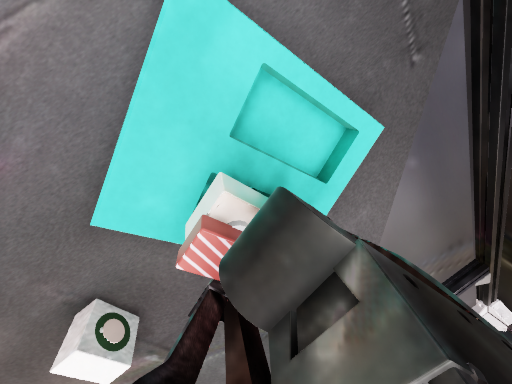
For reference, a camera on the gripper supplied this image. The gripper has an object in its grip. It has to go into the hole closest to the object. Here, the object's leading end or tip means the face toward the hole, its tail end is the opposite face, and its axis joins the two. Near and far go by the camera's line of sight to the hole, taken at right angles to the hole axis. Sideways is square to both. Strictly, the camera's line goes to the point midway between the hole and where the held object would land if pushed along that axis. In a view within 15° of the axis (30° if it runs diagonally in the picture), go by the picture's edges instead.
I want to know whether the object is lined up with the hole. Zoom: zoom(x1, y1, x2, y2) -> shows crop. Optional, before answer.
zoom(140, 50, 410, 320)
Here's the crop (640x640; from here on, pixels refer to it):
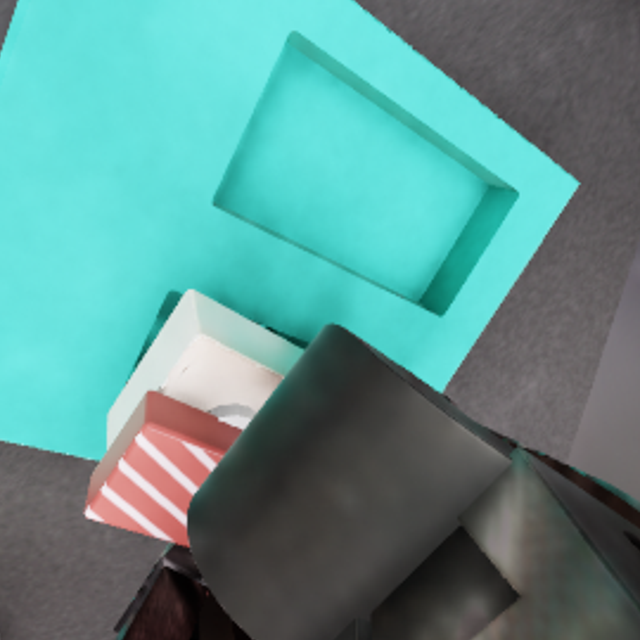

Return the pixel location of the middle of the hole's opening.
(267, 400)

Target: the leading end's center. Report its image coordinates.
(277, 411)

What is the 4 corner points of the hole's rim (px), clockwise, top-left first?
(169, 288), (403, 379), (338, 481), (105, 424)

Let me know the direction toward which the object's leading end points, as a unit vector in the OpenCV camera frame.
[-0.19, -0.48, 0.86]

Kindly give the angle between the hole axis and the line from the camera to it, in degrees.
36.7°

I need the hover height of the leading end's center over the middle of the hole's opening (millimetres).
12.0 mm

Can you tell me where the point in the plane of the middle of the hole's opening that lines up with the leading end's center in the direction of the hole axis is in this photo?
(263, 386)

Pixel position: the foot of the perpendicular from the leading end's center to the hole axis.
(281, 425)

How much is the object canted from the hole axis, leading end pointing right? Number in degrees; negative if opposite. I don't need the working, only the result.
7.4

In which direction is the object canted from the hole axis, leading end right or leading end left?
Right

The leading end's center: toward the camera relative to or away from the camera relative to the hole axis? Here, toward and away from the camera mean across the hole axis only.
Toward

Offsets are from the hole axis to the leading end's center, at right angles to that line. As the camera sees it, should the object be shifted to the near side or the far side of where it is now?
the far side

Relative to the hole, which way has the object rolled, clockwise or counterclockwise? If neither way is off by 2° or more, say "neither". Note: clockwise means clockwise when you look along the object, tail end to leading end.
Clockwise

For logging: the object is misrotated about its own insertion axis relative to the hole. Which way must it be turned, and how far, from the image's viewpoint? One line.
counterclockwise 5.7 degrees
